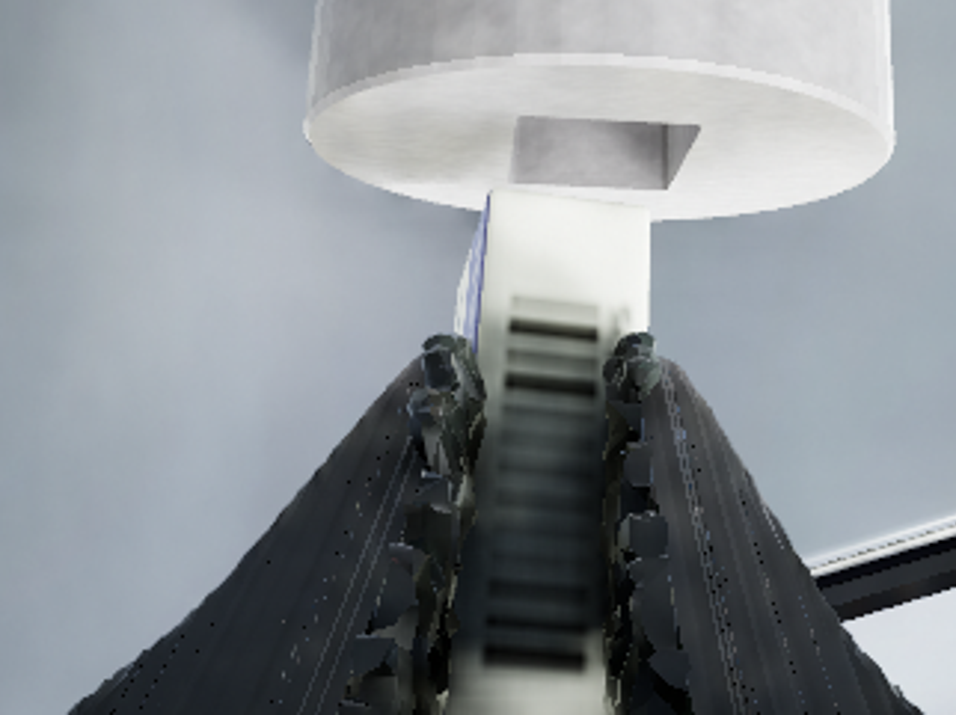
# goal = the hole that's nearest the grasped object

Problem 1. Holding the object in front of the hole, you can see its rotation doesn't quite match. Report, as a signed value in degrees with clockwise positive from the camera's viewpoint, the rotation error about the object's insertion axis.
+6 degrees

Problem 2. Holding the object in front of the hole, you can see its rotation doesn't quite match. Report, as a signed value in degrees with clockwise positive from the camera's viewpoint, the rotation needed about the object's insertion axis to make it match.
-6 degrees

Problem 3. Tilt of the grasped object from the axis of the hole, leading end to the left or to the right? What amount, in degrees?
right, 1°

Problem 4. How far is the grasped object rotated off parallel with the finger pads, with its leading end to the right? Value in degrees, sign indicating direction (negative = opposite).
0

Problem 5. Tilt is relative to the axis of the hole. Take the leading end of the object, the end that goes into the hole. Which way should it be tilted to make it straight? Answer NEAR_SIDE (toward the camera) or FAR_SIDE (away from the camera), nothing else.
NEAR_SIDE

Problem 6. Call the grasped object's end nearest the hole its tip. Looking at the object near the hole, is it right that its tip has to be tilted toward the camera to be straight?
Yes

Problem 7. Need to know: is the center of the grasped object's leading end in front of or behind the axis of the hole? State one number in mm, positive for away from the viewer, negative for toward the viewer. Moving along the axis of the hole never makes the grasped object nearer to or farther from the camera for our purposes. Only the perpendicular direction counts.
-6.6

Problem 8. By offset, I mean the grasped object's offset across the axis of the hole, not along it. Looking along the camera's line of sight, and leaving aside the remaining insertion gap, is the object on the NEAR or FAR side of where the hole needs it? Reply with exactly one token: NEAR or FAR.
NEAR

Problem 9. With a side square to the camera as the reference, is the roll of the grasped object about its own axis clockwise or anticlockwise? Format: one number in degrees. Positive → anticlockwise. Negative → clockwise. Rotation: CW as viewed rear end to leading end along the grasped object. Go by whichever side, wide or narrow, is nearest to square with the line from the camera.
-8
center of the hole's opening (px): [598, 156]
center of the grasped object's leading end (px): [549, 246]
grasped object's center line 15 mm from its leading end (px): [535, 463]
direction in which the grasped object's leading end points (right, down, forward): [0.04, -0.83, 0.55]
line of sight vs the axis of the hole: 75°
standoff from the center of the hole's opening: 8.4 mm
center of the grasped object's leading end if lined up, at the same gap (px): [595, 266]
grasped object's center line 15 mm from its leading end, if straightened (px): [540, 473]
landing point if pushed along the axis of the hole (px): [554, 130]
